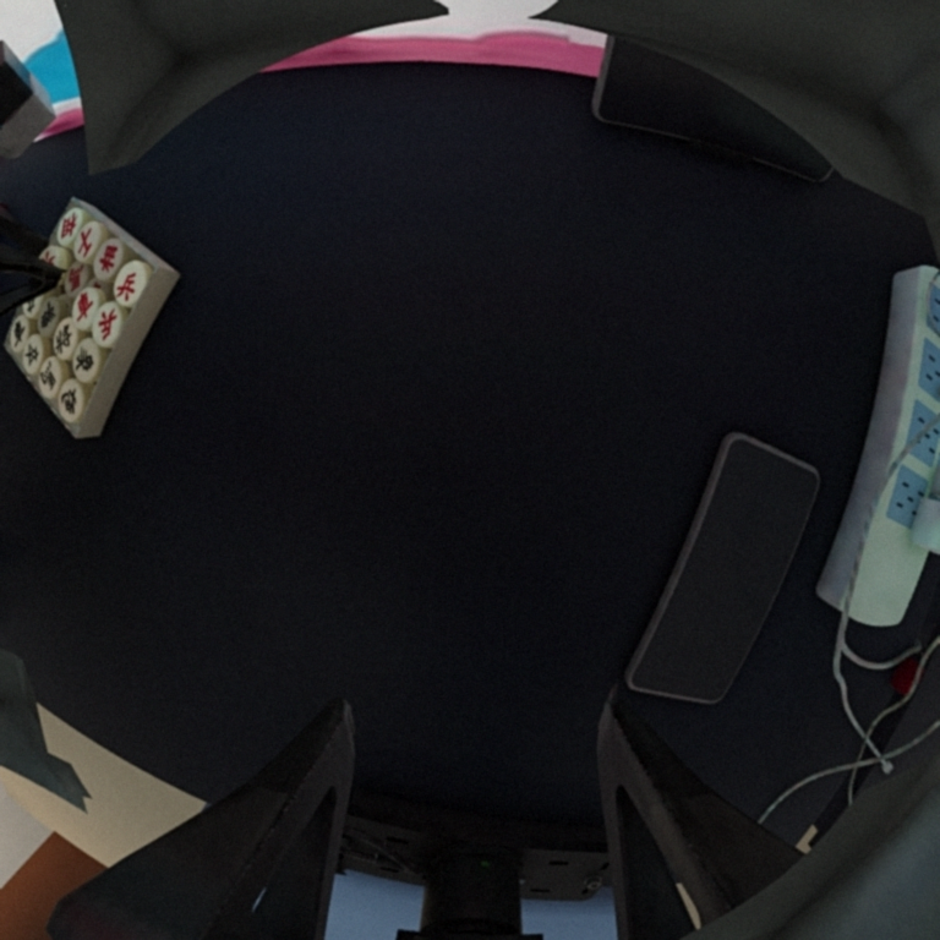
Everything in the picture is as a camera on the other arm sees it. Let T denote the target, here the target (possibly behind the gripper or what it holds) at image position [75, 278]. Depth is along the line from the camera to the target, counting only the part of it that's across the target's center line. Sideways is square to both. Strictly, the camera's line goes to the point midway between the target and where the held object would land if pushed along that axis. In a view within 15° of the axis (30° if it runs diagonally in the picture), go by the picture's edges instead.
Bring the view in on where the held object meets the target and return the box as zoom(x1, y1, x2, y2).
zoom(20, 210, 150, 340)
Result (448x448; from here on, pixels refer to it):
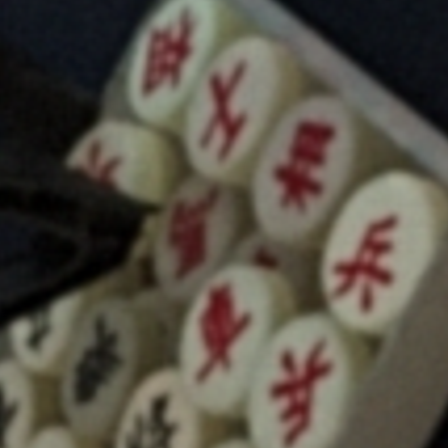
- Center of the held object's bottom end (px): (123, 202)
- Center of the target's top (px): (191, 233)
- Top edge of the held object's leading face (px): (146, 131)
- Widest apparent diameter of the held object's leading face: 150 px
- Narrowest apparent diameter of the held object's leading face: 75 px
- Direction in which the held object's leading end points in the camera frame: [0.02, -0.14, 0.99]
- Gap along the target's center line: 21 mm
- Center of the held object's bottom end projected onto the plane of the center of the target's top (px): (199, 222)
